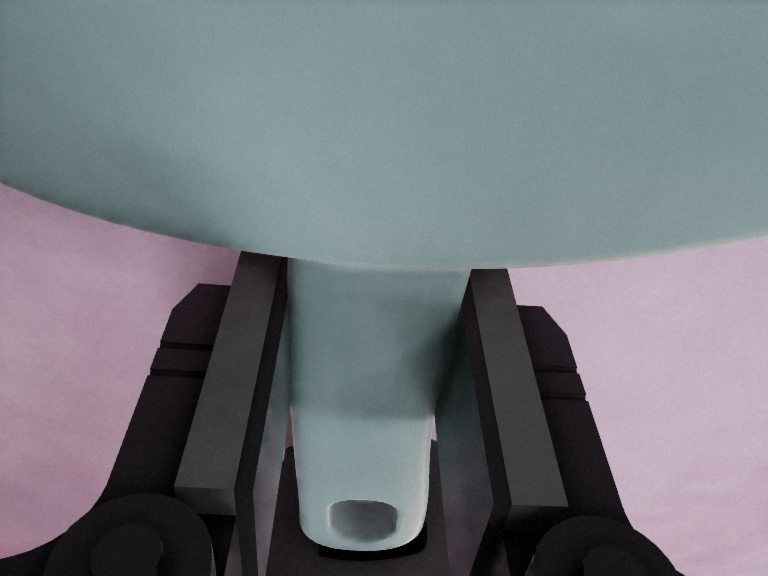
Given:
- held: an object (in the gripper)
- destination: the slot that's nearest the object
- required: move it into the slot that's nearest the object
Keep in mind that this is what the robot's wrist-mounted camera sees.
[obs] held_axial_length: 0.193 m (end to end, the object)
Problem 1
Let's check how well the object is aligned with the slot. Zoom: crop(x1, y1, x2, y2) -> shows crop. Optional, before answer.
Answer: crop(190, 236, 530, 576)
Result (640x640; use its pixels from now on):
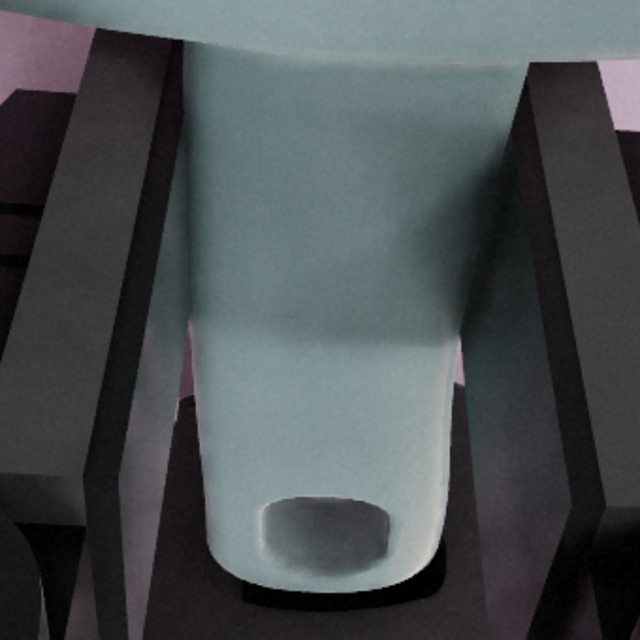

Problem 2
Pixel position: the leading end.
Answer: (326, 557)

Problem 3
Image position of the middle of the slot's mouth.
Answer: (334, 564)

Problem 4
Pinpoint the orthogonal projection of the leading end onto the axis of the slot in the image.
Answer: (331, 553)

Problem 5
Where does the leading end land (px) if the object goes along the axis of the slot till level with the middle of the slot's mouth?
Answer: (329, 569)

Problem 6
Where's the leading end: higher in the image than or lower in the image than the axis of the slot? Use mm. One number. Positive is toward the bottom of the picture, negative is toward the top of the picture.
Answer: 0.5

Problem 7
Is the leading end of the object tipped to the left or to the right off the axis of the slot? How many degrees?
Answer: 3 deg left

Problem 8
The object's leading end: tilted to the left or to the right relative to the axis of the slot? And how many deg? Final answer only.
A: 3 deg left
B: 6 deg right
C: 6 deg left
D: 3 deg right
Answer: A

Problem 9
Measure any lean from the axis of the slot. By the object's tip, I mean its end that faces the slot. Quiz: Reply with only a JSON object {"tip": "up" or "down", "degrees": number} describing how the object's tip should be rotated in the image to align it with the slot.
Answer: {"tip": "up", "degrees": 12}

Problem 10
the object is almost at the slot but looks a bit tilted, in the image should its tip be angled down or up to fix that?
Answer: its tip should be angled up.
